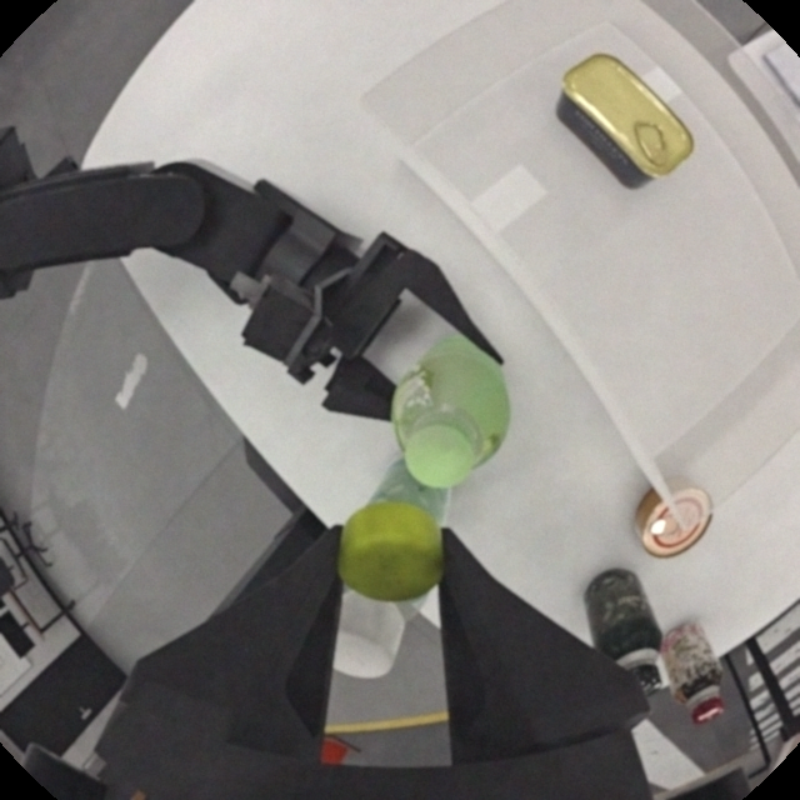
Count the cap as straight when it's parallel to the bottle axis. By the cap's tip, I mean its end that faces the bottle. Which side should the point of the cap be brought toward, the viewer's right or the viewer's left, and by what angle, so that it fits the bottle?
The viewer's right, 12°
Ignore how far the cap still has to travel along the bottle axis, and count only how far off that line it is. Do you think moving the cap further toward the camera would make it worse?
No
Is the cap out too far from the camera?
Yes
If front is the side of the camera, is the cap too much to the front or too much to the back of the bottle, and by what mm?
Too much to the back, 14.3 mm.
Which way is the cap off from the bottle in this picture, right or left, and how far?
Left, 6.2 mm
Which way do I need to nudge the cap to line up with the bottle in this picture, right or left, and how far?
Right, 6.2 mm
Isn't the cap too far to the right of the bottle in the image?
No
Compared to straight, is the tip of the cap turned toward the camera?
Yes
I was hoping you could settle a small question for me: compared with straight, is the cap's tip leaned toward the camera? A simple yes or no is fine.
Yes
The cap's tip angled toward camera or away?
toward
